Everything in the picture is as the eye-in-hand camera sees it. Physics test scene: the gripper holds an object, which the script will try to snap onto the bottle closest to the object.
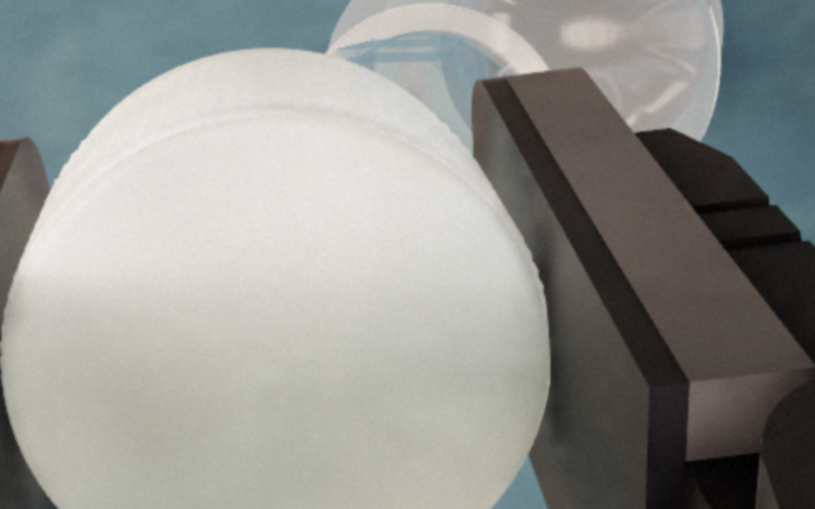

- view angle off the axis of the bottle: 18°
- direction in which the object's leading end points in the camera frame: [-0.01, -0.33, 0.95]
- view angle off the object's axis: 23°
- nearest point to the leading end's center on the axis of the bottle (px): [242, 261]
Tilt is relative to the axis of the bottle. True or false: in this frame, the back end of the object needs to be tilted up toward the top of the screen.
True
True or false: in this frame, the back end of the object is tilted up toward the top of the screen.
False
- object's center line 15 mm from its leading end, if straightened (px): [177, 328]
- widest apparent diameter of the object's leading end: 444 px
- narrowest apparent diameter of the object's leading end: 409 px
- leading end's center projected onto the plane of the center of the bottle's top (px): [406, 170]
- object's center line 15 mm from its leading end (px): [275, 366]
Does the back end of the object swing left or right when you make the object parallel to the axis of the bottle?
left
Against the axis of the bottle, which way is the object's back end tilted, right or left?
right
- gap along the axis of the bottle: 38.5 mm
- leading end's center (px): [269, 265]
